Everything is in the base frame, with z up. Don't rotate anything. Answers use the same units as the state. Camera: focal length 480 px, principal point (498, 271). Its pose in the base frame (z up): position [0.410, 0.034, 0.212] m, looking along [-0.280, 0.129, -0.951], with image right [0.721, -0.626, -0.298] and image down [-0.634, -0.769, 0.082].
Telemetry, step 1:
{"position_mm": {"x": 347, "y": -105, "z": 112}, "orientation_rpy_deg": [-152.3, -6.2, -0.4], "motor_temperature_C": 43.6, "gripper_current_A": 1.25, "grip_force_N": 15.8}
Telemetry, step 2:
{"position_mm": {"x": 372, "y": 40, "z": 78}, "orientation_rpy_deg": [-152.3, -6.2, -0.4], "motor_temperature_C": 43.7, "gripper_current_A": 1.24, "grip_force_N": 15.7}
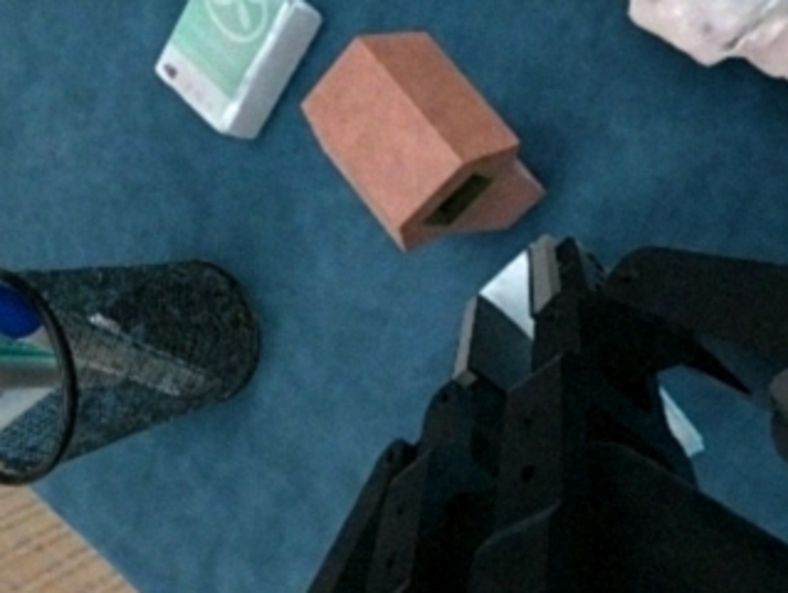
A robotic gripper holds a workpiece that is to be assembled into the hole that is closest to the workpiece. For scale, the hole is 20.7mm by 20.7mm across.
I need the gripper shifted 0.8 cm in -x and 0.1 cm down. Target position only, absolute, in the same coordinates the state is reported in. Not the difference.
{"x": 364, "y": 40, "z": 77}

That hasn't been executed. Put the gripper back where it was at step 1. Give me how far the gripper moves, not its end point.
{"x": -25, "y": -145, "z": 34}
